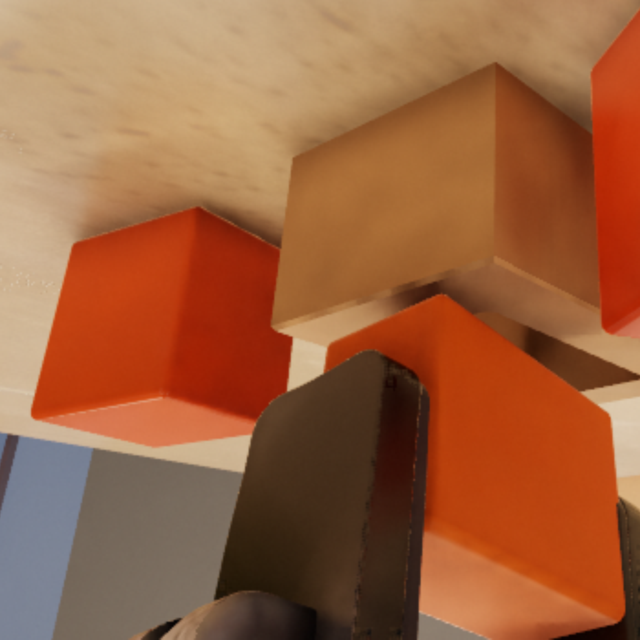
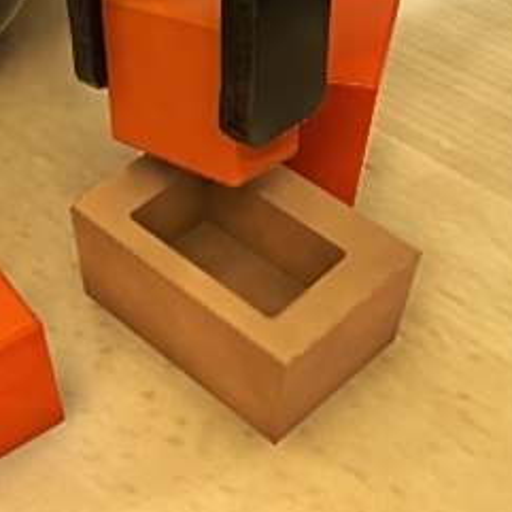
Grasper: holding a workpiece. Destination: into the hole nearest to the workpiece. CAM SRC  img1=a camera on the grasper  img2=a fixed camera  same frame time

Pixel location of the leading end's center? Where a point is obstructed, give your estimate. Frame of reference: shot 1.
(478, 378)
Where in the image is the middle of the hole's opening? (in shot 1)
(514, 362)
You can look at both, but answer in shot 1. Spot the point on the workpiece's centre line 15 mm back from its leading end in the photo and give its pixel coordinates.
(474, 488)
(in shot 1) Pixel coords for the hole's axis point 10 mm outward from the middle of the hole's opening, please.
(514, 427)
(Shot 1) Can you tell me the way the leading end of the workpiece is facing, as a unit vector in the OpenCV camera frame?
[0.01, -0.74, 0.67]
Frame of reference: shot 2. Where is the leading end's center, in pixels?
(202, 147)
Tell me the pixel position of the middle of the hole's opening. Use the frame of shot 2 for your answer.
(235, 234)
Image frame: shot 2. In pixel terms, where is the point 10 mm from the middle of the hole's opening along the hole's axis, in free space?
(237, 195)
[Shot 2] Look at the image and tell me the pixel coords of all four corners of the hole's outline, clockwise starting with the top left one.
(126, 215), (205, 159), (351, 254), (270, 320)
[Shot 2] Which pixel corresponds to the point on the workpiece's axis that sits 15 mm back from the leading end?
(199, 70)
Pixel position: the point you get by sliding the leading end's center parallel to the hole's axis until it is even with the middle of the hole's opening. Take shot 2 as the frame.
(202, 178)
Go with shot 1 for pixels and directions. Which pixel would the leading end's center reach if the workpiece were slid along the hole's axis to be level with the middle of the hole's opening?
(479, 323)
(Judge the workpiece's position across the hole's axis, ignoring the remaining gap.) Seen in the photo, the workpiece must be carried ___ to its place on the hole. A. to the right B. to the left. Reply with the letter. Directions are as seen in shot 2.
A
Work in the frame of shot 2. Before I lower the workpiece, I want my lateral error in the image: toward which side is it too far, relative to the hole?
The left.
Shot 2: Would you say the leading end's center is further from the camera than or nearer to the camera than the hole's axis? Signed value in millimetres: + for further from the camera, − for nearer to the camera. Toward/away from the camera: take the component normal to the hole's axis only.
17.0
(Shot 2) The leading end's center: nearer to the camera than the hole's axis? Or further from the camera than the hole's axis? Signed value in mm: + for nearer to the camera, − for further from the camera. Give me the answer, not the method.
-17.0
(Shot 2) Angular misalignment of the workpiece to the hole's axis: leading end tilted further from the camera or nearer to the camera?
nearer
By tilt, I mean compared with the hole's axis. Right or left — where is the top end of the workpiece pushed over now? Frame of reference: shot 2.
It is pushed over to the left.
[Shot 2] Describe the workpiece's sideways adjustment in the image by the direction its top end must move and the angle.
Right, 3°
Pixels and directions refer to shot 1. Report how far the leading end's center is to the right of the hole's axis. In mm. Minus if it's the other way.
-5.1
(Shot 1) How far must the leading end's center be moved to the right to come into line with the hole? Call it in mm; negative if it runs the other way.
5.1
